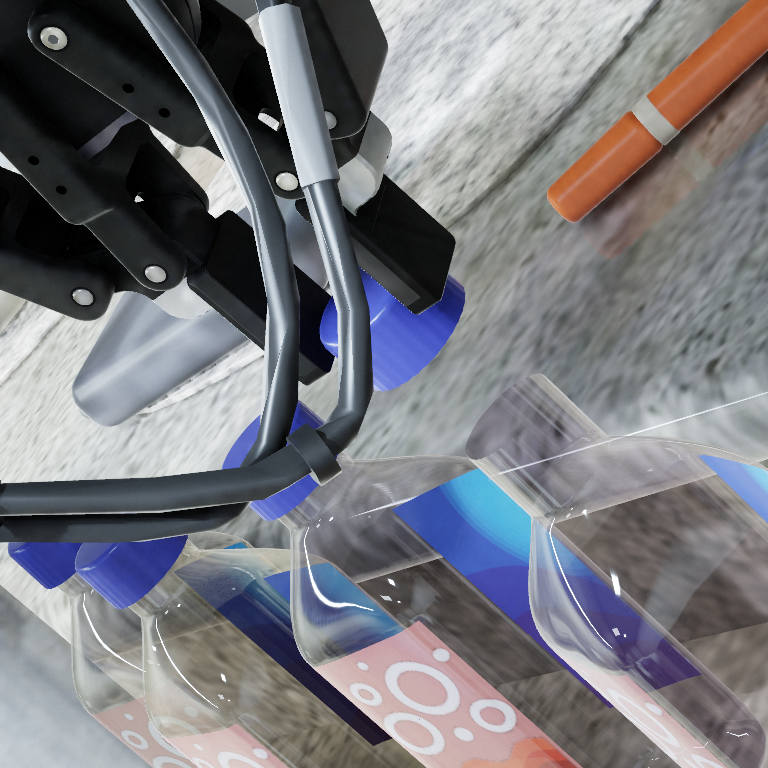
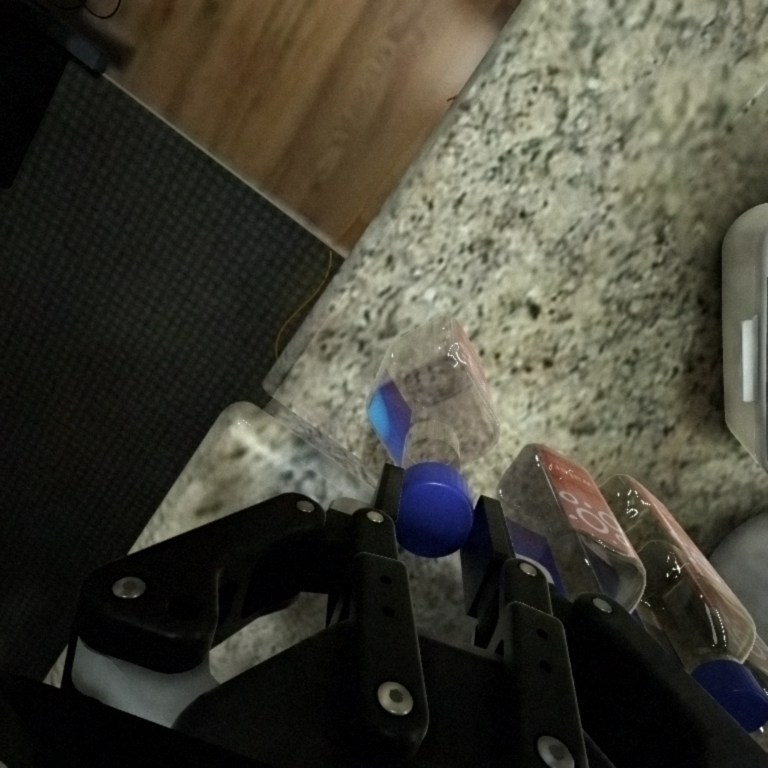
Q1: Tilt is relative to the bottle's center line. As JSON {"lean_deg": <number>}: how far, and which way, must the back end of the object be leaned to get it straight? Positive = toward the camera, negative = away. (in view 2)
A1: {"lean_deg": -7}
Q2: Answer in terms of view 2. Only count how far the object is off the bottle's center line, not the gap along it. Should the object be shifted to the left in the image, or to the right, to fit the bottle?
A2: It should be shifted to the left.
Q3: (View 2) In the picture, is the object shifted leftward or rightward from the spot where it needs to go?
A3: It's shifted rightward.
